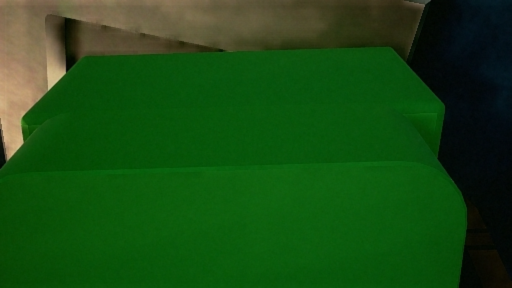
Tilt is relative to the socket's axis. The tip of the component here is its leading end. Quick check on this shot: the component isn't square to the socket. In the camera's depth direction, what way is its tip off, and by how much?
Away from the camera, 16°
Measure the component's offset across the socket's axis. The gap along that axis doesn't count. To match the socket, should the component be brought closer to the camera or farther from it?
Farther
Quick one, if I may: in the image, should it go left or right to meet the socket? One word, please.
left
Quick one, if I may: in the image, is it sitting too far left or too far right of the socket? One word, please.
right
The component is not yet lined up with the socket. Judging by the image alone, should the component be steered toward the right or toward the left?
Toward the left
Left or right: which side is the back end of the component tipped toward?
Right
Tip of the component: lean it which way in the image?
Right
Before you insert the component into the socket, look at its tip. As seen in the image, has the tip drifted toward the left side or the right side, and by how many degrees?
The left side, 5 degrees
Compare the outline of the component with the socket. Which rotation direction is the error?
Counterclockwise
